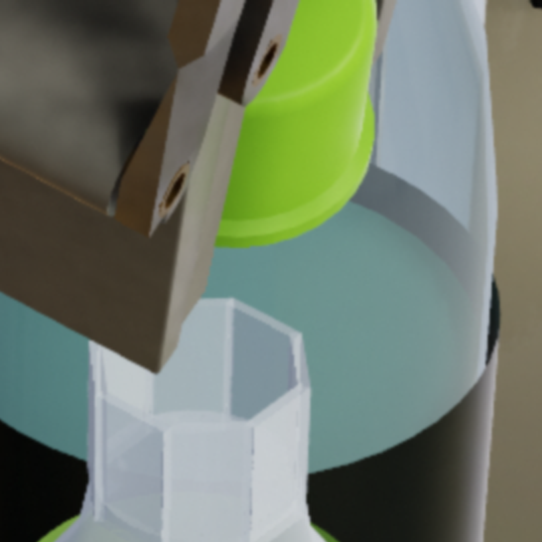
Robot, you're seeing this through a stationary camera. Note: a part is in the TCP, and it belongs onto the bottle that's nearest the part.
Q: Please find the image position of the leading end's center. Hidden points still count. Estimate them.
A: (225,129)
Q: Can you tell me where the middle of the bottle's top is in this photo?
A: (199,363)
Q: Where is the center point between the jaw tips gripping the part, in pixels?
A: (187,155)
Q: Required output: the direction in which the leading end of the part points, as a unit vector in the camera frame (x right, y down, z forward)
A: [-0.05, 0.57, 0.82]
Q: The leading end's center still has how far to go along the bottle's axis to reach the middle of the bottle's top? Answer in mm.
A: 38.2 mm
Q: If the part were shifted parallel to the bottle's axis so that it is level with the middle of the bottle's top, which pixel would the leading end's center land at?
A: (215,397)
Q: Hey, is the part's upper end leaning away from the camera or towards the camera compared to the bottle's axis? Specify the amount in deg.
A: towards, 17°
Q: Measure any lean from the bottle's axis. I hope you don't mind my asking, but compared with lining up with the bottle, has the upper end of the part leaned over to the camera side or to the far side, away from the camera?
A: Camera side
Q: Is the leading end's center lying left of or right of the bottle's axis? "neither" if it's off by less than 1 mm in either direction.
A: right
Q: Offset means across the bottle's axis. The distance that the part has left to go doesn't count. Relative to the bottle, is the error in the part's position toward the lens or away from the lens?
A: Toward the lens
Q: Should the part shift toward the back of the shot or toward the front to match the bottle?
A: Toward the back
